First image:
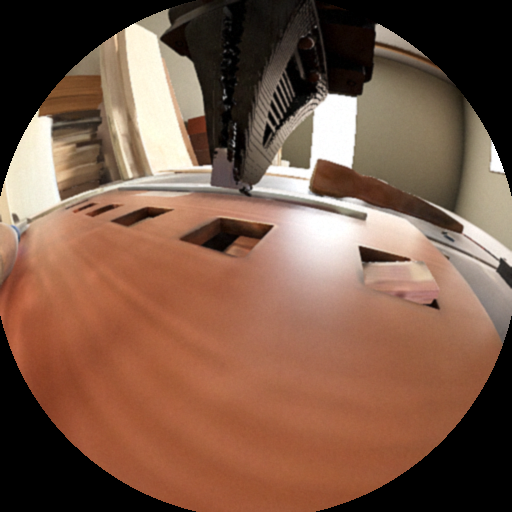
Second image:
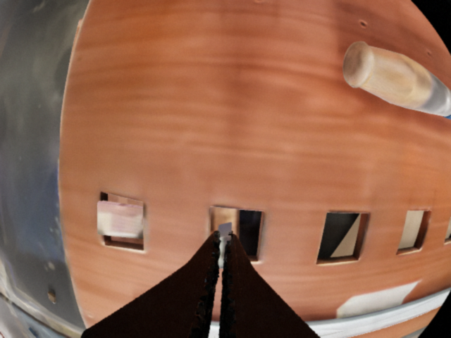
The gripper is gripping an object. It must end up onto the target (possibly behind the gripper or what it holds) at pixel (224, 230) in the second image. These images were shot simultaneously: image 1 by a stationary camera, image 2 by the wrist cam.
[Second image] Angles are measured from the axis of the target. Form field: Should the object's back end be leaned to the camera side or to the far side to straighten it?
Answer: The back end should be leaned 12° to the camera side.

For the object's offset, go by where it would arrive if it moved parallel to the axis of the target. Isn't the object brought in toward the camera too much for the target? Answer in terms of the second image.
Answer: Yes

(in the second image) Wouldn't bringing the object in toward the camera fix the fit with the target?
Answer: No

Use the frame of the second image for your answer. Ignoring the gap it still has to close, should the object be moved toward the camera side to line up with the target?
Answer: No
